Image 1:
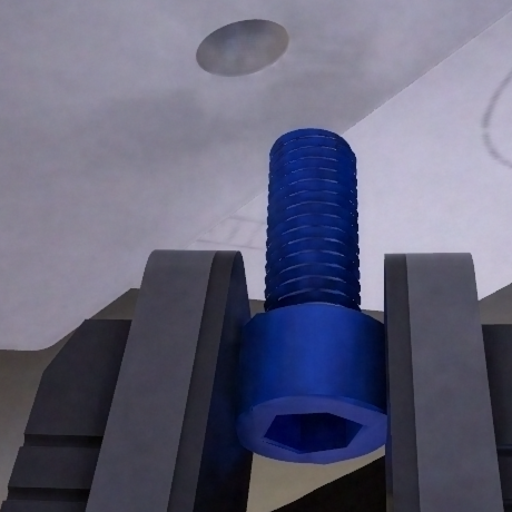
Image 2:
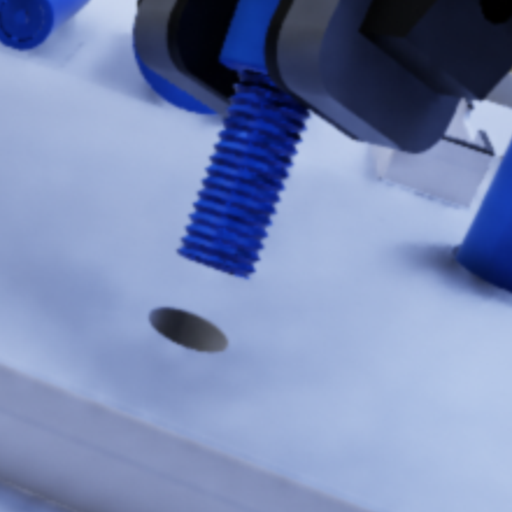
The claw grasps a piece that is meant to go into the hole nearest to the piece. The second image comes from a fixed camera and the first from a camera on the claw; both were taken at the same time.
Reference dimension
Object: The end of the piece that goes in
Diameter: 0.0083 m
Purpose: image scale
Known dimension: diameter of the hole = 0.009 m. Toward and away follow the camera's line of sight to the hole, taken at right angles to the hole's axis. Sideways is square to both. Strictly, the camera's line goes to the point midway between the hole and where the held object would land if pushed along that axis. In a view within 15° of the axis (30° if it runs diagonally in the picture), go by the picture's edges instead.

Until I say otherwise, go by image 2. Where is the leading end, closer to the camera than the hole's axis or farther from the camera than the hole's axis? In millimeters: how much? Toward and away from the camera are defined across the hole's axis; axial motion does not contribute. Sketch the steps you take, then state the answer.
Image 2: leading end at (213, 266), hole at (188, 328)
Image 1: leading end at (312, 155), hole at (243, 50)
Let g be the gap along the axis, d the offset away from image 2's camera, and s the offset to the right in image 2
s ≈ 0.0 mm
In image 2 it looks 7.0 mm out along the axis: 0.91 g + 0.42 d = 7.0
In image 1 it looks 11.4 mm out along the axis: 0.83 g - 0.44 d - 0.34 s = 11.4
Solving: g = 10.5 mm, d = -6.1 mm
Answer: 6.1 mm closer

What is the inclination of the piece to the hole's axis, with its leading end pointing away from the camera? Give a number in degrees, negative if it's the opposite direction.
-18
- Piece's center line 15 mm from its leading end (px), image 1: (313, 288)
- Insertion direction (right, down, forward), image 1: [-0.25, -0.86, 0.44]
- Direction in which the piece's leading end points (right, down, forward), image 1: [-0.01, -0.78, 0.63]
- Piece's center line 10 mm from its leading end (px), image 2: (246, 175)
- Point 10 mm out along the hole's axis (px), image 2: (219, 250)
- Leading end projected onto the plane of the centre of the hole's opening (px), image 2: (179, 351)
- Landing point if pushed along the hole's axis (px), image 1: (287, 66)

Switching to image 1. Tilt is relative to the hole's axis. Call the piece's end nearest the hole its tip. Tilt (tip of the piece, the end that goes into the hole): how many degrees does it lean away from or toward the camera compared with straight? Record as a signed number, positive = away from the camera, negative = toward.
14°

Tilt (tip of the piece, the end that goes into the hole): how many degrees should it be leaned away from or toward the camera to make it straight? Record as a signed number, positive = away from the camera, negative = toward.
-14°
